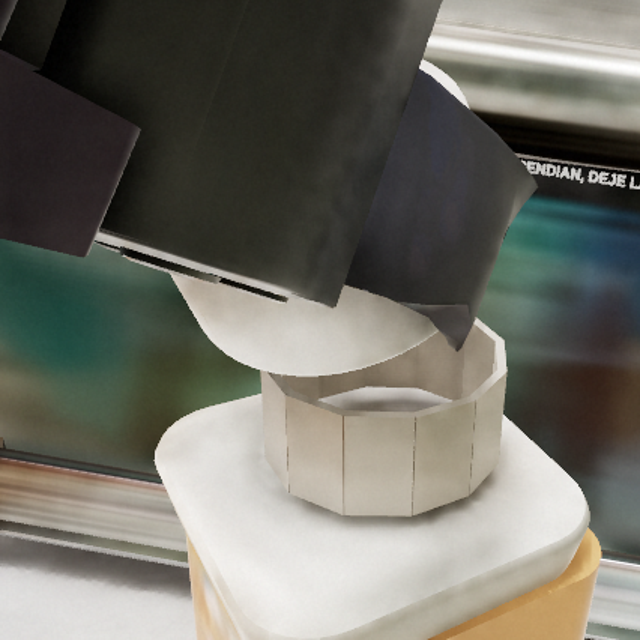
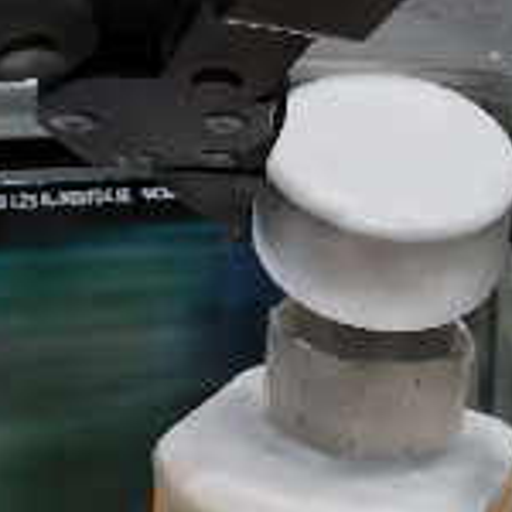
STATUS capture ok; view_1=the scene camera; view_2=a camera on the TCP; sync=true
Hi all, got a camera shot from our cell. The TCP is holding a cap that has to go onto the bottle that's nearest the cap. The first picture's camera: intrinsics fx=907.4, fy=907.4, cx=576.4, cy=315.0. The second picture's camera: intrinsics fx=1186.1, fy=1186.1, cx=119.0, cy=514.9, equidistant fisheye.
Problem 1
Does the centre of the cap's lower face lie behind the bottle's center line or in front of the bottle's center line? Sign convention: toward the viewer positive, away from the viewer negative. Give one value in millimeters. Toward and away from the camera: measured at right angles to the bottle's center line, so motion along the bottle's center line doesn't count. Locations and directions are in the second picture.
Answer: 6.6
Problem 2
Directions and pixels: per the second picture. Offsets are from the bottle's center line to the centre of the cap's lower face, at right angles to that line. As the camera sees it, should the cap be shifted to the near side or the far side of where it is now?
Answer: the far side
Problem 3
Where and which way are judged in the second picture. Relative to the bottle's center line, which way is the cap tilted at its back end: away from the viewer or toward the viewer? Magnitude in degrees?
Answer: toward, 26°
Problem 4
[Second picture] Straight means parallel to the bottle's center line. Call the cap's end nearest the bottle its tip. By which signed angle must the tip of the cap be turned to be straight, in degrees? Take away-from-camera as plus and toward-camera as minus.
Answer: -26°
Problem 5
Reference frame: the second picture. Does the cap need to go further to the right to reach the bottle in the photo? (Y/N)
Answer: Y
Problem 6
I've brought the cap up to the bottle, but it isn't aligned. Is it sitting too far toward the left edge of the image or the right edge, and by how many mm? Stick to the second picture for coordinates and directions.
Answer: The left edge, 0.8 mm
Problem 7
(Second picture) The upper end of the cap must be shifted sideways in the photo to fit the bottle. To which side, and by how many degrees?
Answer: Left, 3°
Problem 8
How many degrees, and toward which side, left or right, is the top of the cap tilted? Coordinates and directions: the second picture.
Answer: 3 degrees, right
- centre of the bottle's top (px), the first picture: (387, 351)
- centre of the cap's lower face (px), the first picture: (350, 258)
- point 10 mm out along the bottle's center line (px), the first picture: (388, 292)
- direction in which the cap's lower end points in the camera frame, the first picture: [0.11, 0.65, 0.75]
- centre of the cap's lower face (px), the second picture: (377, 242)
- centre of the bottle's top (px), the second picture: (372, 325)
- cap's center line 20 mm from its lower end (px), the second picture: (393, 148)
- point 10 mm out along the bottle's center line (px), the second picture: (379, 272)
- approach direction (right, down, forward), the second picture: [-0.03, 0.86, 0.50]
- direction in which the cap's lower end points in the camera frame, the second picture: [0.03, 0.56, 0.83]
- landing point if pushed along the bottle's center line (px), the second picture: (366, 337)
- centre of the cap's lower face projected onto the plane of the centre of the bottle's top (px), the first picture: (350, 364)
